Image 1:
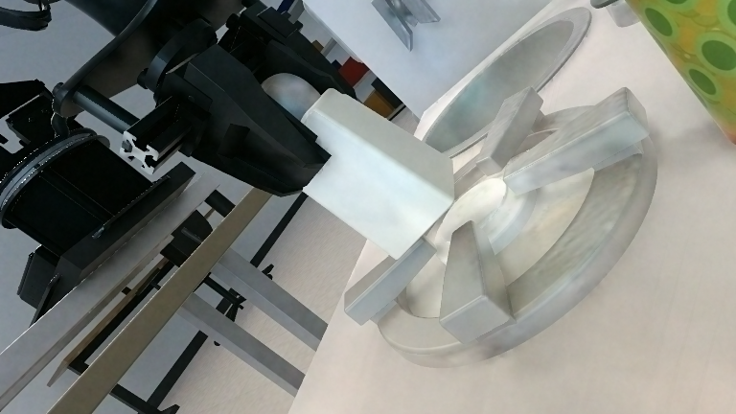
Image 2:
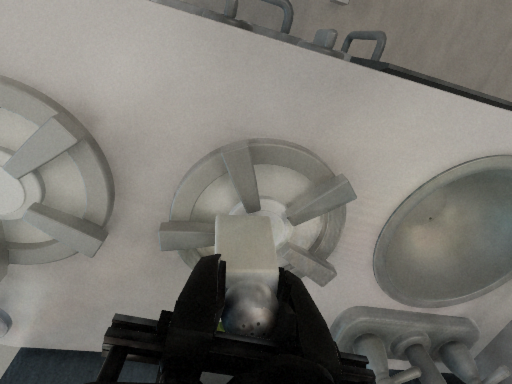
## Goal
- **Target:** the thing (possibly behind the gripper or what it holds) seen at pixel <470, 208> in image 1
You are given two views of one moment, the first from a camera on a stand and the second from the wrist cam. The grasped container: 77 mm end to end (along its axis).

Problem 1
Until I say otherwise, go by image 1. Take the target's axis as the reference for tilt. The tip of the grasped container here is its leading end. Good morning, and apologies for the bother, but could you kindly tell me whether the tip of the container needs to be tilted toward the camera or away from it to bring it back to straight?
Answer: Away
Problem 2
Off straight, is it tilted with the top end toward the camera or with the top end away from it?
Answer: Top away
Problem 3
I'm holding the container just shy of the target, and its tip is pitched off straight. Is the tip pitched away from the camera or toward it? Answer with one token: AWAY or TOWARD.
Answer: TOWARD
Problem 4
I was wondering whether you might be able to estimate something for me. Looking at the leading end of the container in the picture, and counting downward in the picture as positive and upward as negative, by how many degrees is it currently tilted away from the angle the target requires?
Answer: -9°
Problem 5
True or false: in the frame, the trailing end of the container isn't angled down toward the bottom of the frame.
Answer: False
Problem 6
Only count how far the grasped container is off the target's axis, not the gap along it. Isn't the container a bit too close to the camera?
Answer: Yes
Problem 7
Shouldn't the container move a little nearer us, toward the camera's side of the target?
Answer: No
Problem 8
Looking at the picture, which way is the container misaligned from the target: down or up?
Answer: Down
